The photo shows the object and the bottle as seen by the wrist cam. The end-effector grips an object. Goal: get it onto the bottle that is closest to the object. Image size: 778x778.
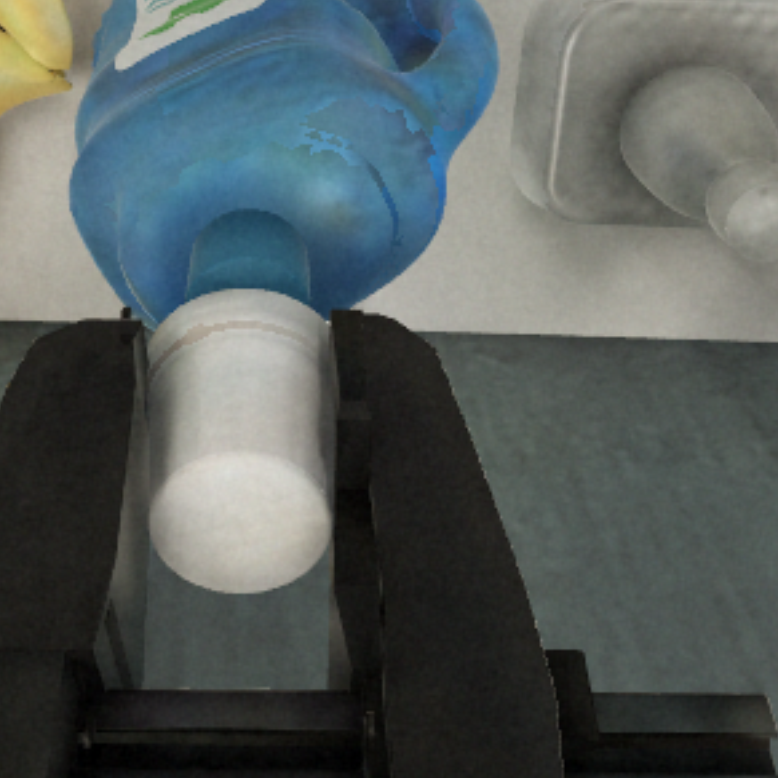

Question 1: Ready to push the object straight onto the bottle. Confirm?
No. Swing the object's rear end 3° to the near side, pivoting on its leading end. Shift the object 7.1 mm to the near side. Then push it straight on.
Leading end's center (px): (244, 371)
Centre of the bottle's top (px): (247, 314)
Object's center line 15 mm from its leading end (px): (242, 462)
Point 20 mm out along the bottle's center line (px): (242, 424)
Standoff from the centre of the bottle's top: 1.5 mm
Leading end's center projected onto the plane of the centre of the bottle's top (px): (245, 364)
